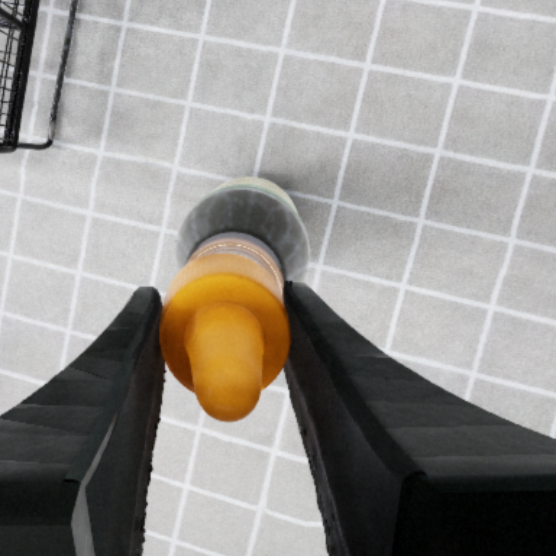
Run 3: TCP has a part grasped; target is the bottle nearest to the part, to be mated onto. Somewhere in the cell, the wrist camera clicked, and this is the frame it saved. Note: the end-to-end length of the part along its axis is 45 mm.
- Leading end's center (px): (223, 311)
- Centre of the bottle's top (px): (230, 292)
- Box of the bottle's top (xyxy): [187, 250, 274, 335]
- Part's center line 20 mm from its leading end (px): (225, 342)
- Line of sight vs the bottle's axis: 18°
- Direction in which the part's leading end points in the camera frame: [0.04, -0.07, 1.00]
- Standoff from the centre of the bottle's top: 17 mm
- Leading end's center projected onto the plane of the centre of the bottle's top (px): (228, 291)
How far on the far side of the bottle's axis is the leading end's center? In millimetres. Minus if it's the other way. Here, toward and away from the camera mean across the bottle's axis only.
0
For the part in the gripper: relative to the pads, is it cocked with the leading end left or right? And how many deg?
0°
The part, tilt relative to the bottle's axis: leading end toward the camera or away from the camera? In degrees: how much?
2° away
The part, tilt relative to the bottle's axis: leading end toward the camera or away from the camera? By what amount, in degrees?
2° away
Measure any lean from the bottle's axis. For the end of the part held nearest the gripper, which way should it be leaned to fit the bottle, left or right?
left
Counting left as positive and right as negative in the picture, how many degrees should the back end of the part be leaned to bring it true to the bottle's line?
6°
